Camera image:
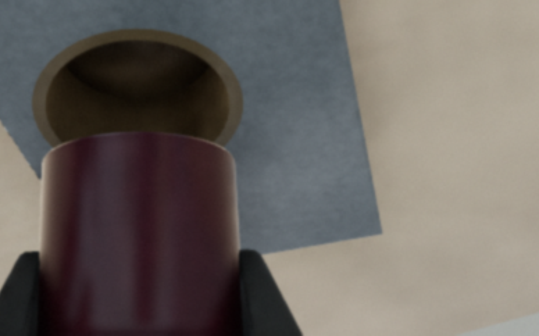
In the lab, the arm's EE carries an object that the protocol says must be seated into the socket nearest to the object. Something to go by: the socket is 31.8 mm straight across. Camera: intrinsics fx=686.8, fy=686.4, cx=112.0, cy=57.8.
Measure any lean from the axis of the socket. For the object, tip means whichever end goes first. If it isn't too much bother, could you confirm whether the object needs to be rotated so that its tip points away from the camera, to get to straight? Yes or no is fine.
Yes
